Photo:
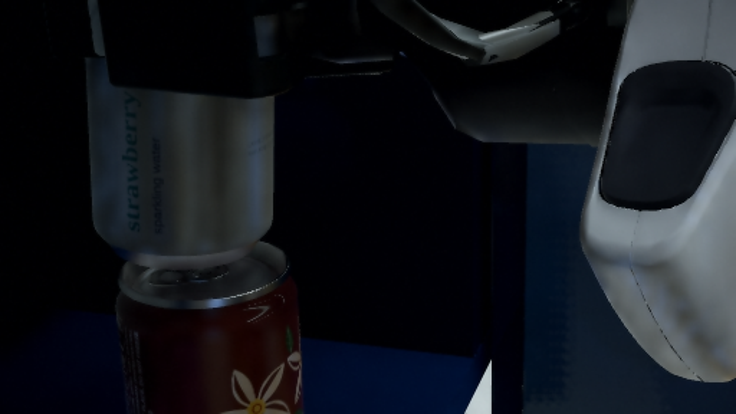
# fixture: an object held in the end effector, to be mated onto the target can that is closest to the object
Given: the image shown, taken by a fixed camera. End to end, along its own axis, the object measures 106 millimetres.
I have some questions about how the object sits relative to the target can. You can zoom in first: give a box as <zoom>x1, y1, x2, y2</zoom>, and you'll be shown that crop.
<zoom>0, 70, 320, 390</zoom>
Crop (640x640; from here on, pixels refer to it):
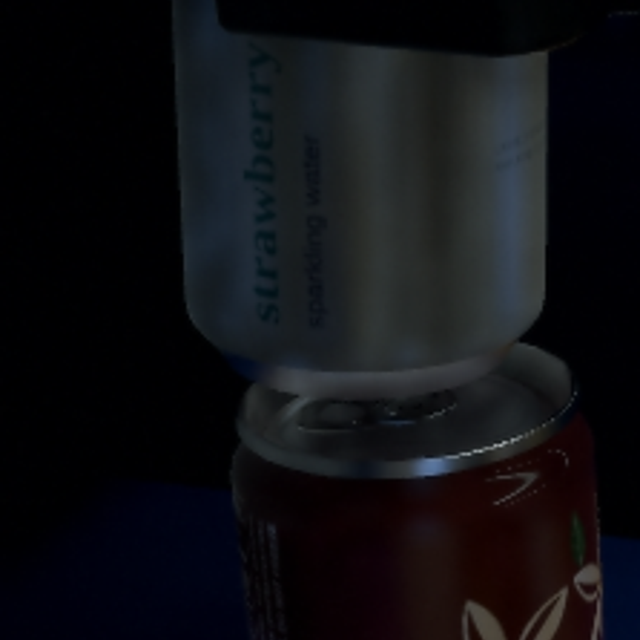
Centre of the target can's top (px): (409, 392)
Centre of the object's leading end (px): (368, 347)
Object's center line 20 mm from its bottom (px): (366, 230)
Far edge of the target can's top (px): (402, 332)
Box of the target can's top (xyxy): [238, 331, 579, 462]
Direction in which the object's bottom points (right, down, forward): [-0.04, 0.94, 0.34]
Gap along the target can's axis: 2.5 mm
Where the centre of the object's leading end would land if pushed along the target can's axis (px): (369, 361)
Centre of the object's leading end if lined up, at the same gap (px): (407, 378)
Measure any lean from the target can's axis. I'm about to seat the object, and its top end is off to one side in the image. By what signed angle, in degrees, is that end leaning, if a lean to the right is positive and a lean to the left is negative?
4°
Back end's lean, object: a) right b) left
a
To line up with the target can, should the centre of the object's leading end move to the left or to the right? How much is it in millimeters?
5.9 mm right
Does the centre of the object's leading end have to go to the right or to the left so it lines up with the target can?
Right
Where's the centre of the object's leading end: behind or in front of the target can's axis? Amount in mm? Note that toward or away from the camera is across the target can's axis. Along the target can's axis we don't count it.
15.0 mm behind
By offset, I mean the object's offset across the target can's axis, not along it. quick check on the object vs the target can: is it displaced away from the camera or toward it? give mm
away from the camera, 15.0 mm
